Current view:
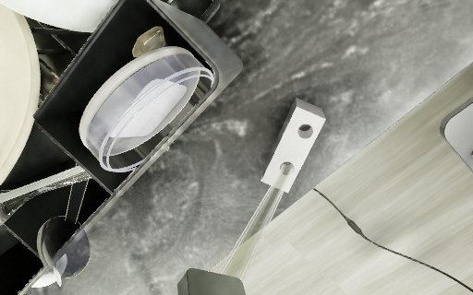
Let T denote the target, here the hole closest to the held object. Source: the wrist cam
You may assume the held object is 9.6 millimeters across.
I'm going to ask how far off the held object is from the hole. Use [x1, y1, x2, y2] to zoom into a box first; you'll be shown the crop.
[230, 110, 330, 210]
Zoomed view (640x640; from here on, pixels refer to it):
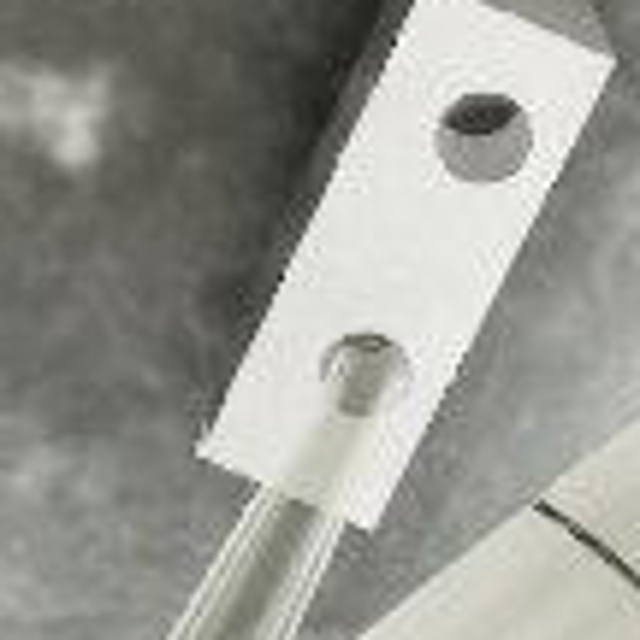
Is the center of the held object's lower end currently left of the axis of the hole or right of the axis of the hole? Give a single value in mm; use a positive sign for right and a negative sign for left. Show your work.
Leading end at [370, 377], hole at [364, 374]
Gap along the axis ≈ 5.6 mm
Pushed straight in, it lands at [371, 363]
Its miss has a component of 6.2 px right
Scale that way ≈ 7.67 px/mm
Offset = 6.2 / 7.67 = 0.8 mm
Answer: 0.8
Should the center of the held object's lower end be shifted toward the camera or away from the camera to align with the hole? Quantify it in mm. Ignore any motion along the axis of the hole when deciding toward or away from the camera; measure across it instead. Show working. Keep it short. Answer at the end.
Leading end at [370, 377], hole at [364, 374]
Gap along the axis ≈ 5.6 mm
Pushed straight in, it lands at [371, 363]
Its miss has a component of 12.3 px toward the camera
Scale that way ≈ 7.06 px/mm
Offset = 12.3 / 7.06 = 1.7 mm
Answer: away, 1.7 mm
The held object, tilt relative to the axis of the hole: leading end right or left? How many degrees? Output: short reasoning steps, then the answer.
Leading end at [370, 377]
50 mm back along its center line: [304, 502]
If it were straight, that would be at [363, 538]
The difference has a component of 61.2 px left
At about 9.46 px/mm, that's 61.2 / 9.46 = 6.5 mm
Its tail end leans asin(6.5 / 50) = 7° that way, so its leading end points right
Answer: right, 7°
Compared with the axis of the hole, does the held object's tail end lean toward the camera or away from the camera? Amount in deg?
toward, 4°
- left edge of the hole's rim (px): [317, 372]
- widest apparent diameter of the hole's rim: 95 px
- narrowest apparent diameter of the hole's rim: 87 px
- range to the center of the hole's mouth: 28.1 cm
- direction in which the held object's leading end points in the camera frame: [0.29, -0.21, 0.93]
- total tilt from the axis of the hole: 8°
